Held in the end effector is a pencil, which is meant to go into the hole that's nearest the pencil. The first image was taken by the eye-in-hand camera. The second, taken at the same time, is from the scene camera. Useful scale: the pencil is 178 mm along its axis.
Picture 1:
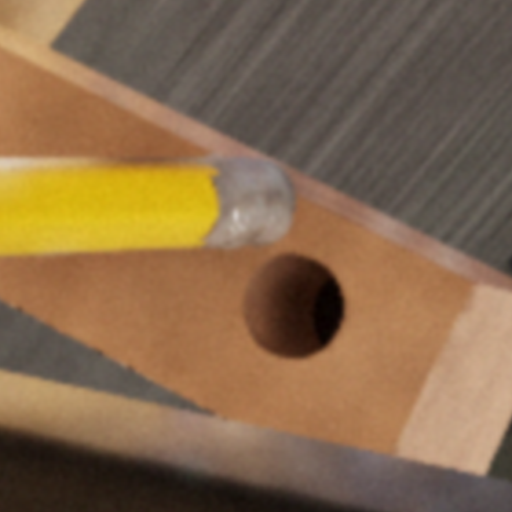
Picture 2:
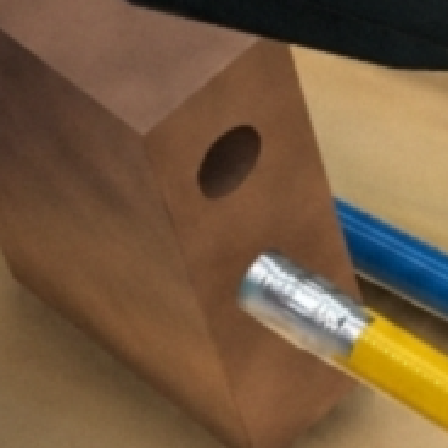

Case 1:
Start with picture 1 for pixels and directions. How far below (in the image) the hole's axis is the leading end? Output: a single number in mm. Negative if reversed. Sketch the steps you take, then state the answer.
Leading end at [255, 202], hole at [293, 305]
Gap along the axis ≈ 11.8 mm
Pushed straight in, it lands at [289, 211]
Its miss has a component of 94.9 px up in the image
Scale that way ≈ 11.09 px/mm
Offset = 94.9 / 11.09 = 8.6 mm
Answer: -8.6
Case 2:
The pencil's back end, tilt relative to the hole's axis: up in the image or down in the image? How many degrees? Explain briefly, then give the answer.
Leading end at [255, 202]
30 mm back along its center line: [90, 206]
If it were straight, that would be at [158, 176]
The difference has a component of 27.3 px down in the image
At about 12.65 px/mm, that's 27.3 / 12.65 = 2.2 mm
Its back end leans asin(2.2 / 30) = 4° that way, so its leading end points up in the image
Answer: Down, 4 degrees
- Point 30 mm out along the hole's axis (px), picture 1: [203, 291]
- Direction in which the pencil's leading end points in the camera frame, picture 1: [0.55, 0.05, 0.83]
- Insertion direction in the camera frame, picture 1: [0.38, 0.13, 0.92]
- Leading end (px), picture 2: [258, 279]
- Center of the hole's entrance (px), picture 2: [228, 162]
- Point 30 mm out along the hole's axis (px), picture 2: [413, 299]
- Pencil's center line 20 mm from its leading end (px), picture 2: [403, 367]
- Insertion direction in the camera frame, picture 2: [-0.73, -0.53, 0.43]
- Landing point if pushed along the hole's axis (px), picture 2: [188, 225]
